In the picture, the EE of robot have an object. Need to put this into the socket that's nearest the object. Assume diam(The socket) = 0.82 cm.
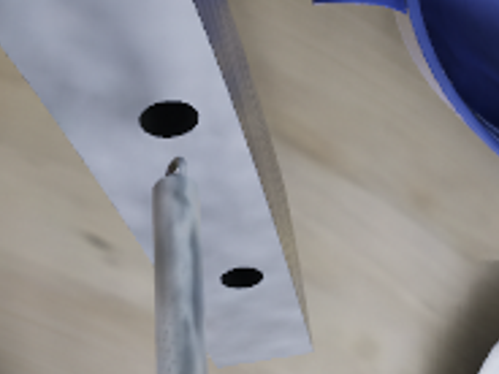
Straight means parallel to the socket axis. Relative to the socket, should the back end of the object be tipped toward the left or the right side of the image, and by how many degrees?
Toward the right side, 3 degrees
